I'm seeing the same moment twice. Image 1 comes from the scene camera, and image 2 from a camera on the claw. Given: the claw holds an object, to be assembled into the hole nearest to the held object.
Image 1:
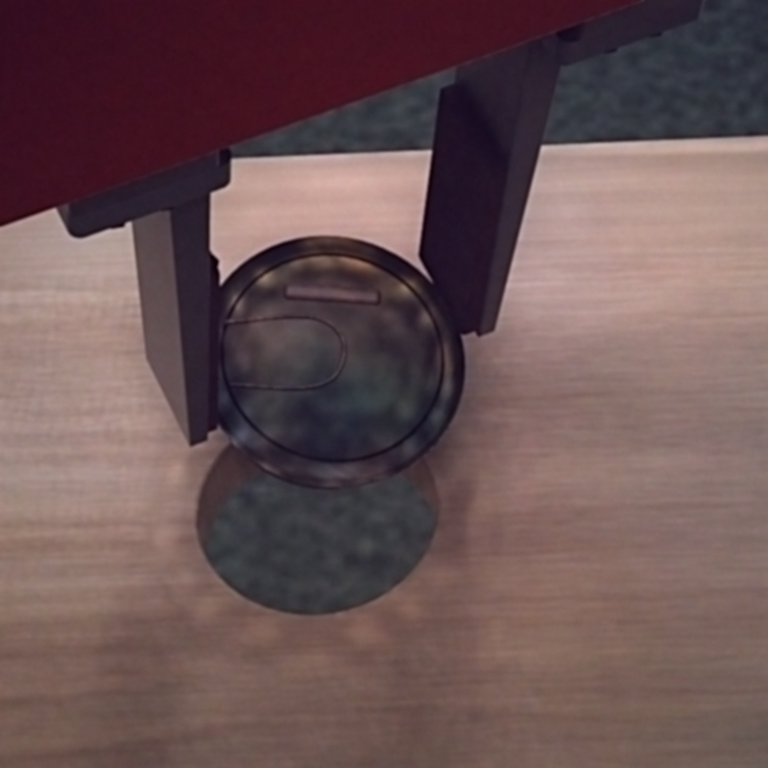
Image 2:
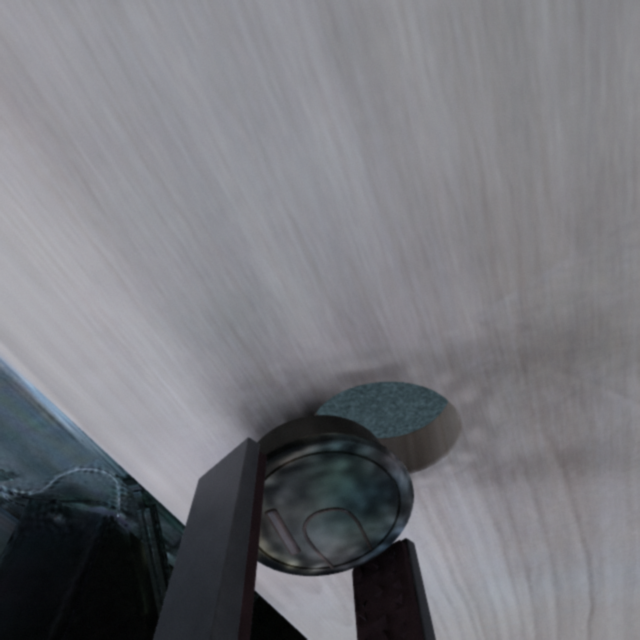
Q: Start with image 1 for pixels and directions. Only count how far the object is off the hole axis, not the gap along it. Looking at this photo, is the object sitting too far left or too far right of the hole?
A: It's sitting too far right.
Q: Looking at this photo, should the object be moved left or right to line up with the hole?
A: It should be moved left.
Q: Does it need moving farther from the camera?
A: No.
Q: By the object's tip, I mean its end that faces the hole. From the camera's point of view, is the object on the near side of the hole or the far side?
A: The far side.
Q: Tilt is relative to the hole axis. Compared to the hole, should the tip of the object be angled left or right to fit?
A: Right.
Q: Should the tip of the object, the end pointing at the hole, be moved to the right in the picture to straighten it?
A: Yes
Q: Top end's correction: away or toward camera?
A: away
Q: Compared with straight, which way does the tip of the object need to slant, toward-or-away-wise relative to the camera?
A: Toward the camera
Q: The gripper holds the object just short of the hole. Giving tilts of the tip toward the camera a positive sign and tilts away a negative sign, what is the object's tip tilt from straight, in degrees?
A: -14°
